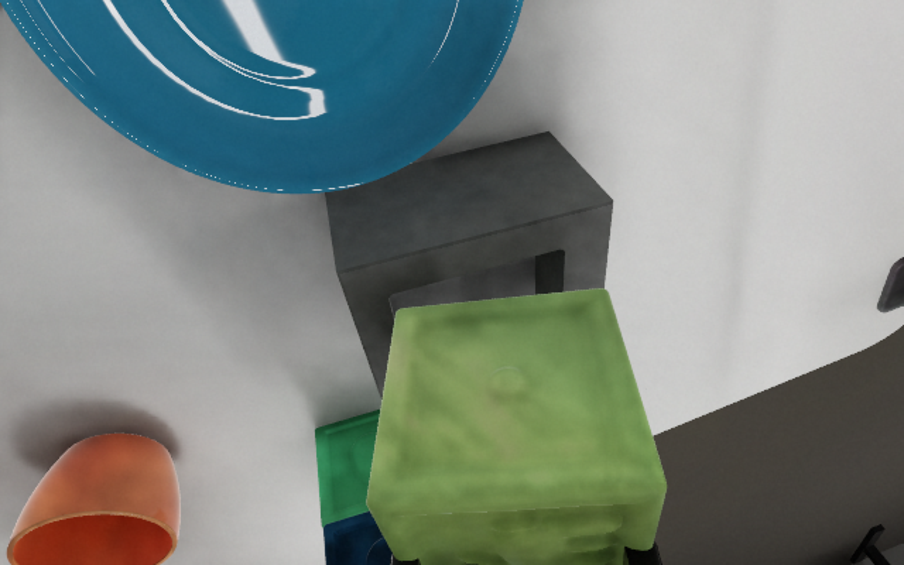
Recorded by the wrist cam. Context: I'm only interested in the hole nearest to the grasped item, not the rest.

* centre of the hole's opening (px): [484, 333]
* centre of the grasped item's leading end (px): [507, 363]
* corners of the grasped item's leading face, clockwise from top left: [393, 305], [607, 284], [601, 412], [431, 423]
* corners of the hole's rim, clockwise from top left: [386, 295], [564, 248], [561, 362], [417, 404]
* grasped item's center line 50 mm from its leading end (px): [519, 543]
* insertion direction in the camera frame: [-0.25, -0.63, 0.74]
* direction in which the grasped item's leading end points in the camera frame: [0.03, -0.66, 0.75]
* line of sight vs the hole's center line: 49°
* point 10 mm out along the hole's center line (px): [493, 354]
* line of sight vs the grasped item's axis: 50°
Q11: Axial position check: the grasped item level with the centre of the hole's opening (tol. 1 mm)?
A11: no
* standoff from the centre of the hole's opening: 24.5 mm
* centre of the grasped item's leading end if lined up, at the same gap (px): [508, 389]
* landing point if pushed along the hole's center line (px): [482, 307]
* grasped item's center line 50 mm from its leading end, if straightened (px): [582, 534]
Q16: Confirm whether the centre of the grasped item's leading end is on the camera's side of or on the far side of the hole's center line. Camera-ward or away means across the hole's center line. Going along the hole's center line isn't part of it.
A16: camera's side
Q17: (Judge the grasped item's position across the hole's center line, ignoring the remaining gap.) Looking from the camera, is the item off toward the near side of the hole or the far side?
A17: Near side
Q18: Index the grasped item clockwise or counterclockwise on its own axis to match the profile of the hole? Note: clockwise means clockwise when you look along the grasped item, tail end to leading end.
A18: clockwise
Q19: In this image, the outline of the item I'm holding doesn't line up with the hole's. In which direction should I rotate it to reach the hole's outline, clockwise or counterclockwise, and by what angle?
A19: Clockwise, 2°.
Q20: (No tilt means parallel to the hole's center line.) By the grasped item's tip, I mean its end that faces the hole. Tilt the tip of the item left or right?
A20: Left
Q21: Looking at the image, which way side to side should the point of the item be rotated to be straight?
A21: Left
